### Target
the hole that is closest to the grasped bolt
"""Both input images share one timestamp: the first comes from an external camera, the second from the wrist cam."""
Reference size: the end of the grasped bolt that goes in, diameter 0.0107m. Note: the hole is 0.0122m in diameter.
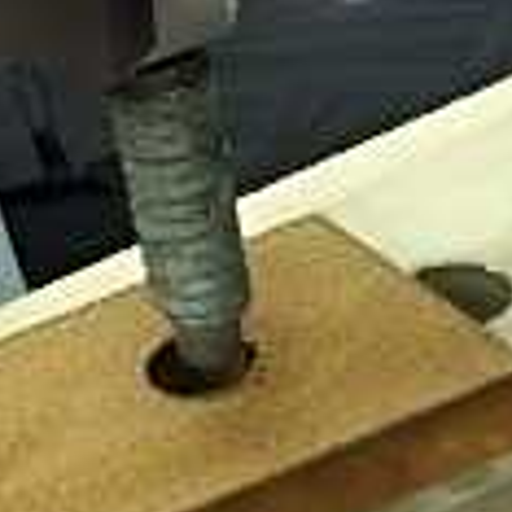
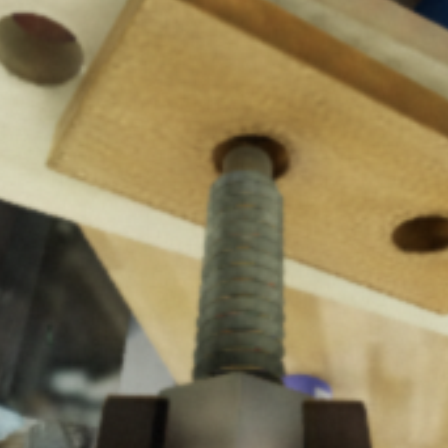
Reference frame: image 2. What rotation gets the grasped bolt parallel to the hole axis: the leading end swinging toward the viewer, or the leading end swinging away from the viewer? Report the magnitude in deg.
7 degrees toward
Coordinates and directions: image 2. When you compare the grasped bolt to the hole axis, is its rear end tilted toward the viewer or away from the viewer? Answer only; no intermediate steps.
toward
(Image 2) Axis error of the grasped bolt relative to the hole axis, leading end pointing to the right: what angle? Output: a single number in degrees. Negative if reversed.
0
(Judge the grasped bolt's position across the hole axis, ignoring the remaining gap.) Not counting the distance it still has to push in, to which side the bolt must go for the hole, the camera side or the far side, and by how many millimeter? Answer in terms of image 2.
To the far side, 1.8 mm.
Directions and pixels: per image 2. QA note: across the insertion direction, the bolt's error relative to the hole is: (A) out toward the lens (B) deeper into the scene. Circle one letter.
A
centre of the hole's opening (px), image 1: (198, 360)
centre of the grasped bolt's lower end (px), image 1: (211, 350)
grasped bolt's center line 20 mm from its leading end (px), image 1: (182, 200)
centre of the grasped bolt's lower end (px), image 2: (247, 161)
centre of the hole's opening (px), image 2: (251, 162)
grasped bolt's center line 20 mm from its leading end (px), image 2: (243, 265)
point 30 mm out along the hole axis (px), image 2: (242, 338)
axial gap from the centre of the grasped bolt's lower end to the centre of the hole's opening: 1.5 mm
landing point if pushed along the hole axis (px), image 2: (247, 154)
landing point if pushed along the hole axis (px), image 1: (215, 361)
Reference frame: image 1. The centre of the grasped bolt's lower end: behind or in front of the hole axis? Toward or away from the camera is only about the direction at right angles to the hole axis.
in front
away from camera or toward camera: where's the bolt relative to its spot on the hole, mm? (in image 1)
toward camera, 0.8 mm
